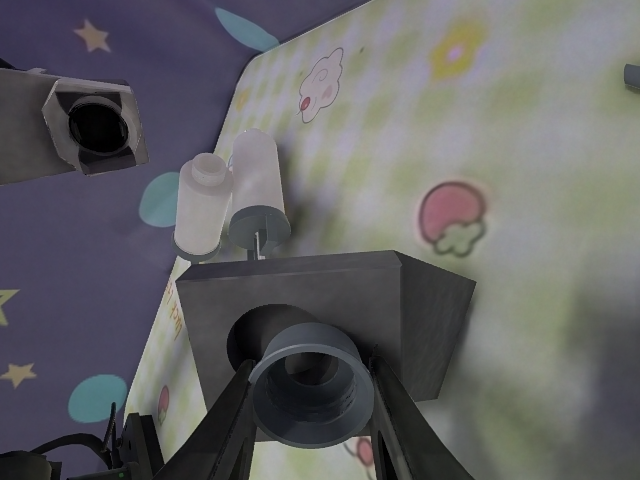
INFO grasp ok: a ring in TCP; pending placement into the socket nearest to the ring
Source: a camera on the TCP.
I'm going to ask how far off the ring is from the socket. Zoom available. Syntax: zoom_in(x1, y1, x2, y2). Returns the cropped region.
zoom_in(120, 160, 430, 470)
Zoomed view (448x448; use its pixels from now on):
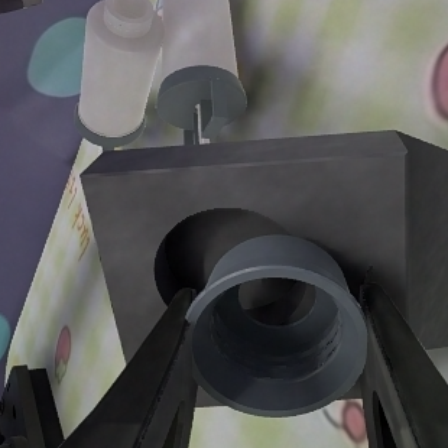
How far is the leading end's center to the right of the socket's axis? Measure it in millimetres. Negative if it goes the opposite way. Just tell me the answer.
10.8
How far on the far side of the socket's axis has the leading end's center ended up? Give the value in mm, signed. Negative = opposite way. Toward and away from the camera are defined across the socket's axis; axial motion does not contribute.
2.1
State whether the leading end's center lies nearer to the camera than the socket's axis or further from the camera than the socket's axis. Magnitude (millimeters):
further, 2.1 mm
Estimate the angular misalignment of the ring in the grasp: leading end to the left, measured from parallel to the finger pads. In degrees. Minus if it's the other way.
-0.1
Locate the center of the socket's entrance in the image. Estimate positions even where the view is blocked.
(230, 276)
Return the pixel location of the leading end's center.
(277, 293)
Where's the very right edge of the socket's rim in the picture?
(306, 284)
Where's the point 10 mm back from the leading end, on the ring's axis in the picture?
(276, 327)
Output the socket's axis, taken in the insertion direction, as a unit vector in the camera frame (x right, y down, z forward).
[0.01, -0.31, 0.95]
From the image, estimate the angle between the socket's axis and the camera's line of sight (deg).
38.1°
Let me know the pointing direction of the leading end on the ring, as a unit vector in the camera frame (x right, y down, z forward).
[0.00, -0.30, 0.95]
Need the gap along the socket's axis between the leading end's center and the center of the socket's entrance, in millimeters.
1.3 mm
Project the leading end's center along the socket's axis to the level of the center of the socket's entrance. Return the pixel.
(277, 289)
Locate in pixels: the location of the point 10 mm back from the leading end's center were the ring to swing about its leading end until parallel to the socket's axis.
(275, 327)
